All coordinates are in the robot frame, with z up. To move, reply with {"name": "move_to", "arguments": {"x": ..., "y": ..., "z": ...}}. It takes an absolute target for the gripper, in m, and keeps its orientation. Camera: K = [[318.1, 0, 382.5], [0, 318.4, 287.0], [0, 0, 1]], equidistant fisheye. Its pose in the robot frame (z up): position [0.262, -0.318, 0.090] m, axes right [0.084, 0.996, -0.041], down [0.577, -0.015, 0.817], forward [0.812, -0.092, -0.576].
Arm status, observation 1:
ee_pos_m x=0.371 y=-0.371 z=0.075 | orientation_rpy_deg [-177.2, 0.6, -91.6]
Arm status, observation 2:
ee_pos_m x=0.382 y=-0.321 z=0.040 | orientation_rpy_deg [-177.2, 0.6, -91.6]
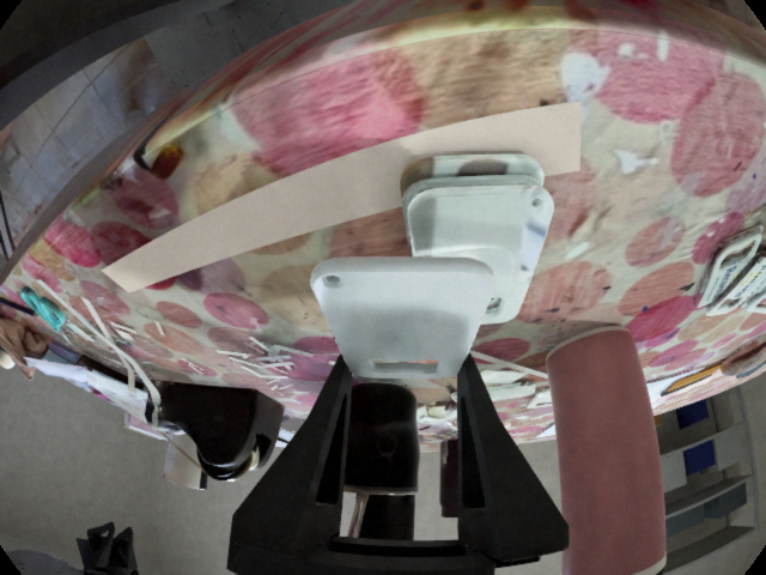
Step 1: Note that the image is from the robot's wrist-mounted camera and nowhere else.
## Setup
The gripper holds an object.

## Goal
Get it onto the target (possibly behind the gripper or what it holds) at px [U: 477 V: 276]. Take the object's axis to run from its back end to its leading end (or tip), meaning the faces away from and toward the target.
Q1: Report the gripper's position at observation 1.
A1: x=0.371 y=-0.371 z=0.075
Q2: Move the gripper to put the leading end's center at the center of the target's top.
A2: {"name": "move_to", "arguments": {"x": 0.390, "y": -0.292, "z": 0.013}}
